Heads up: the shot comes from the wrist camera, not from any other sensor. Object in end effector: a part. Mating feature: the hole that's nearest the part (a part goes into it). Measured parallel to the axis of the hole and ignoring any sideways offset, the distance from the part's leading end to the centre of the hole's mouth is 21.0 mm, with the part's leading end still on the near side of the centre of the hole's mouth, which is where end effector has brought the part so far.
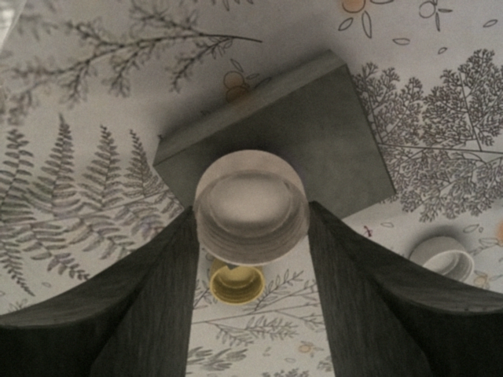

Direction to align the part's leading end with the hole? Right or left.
Right

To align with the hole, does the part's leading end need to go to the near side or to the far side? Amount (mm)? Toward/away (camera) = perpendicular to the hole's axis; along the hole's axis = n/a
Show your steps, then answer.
Leading end at (250, 196), hole at (252, 190)
Gap along the axis ≈ 21.0 mm
Pushed straight in, it lands at (246, 170)
Its miss has a component of 20.9 px to the near side
Scale that way ≈ 2.04 px/mm
Offset = 20.9 / 2.04 = 10.2 mm
Answer: 10.2 mm to the far side
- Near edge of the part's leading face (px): (242, 149)
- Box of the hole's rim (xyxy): [205, 147, 299, 229]
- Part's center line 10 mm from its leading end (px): (250, 211)
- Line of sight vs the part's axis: 32°
